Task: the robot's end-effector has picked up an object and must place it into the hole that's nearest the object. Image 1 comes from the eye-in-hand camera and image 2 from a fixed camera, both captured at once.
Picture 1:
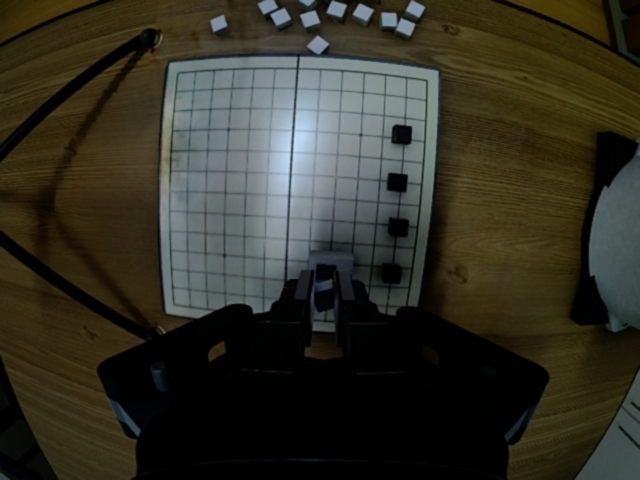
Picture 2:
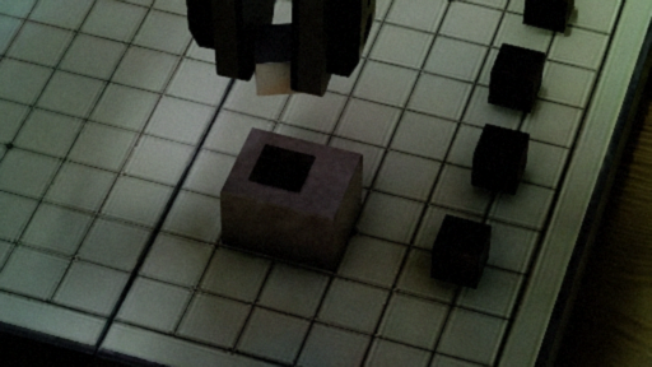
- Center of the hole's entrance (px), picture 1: (326, 274)
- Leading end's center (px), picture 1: (325, 291)
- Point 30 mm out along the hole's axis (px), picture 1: (325, 291)
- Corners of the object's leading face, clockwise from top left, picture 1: (311, 285), (331, 278), (338, 297), (318, 303)
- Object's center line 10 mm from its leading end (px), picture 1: (325, 300)
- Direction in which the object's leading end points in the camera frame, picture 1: [0.01, -0.28, 0.96]
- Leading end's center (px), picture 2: (280, 75)
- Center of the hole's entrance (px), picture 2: (282, 168)
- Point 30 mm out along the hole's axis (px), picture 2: (281, 71)
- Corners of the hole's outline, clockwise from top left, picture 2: (265, 143), (316, 156), (299, 193), (247, 180)
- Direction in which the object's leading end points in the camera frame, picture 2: [-0.01, 0.62, 0.79]
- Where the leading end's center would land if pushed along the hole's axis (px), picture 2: (281, 169)
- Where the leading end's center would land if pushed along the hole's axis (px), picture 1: (325, 274)
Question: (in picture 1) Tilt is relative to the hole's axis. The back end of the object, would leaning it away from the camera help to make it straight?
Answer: No
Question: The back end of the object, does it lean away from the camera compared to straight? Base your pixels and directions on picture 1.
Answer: Yes
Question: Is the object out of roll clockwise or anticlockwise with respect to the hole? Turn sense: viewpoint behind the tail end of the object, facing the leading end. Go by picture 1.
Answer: Anticlockwise
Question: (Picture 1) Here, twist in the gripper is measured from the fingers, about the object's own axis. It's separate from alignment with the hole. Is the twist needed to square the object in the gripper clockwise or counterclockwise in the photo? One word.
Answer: clockwise
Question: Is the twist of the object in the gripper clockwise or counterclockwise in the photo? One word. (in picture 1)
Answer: counterclockwise
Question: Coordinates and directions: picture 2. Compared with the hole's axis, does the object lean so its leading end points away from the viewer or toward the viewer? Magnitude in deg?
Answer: 5° away
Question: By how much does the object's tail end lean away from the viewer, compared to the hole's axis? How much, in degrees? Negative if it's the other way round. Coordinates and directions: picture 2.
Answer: -5
